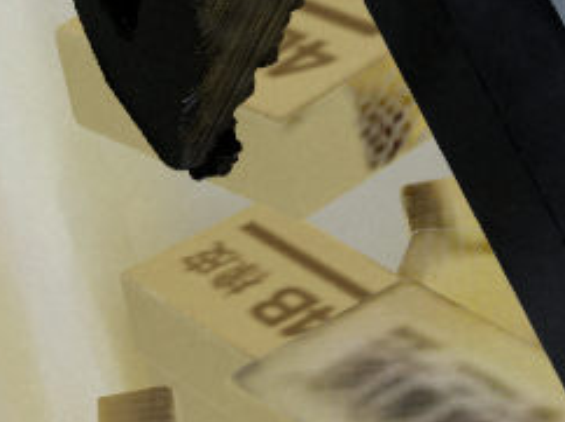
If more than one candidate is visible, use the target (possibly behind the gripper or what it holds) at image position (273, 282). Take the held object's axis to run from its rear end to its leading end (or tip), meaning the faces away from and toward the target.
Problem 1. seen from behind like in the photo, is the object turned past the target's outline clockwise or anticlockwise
anticlockwise
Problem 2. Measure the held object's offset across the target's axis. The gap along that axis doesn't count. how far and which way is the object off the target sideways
2.3 mm right
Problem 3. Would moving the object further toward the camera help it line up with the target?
Yes
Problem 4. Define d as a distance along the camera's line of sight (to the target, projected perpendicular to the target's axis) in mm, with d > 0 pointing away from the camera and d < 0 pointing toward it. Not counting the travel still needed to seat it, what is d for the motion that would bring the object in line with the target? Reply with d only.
-2.9
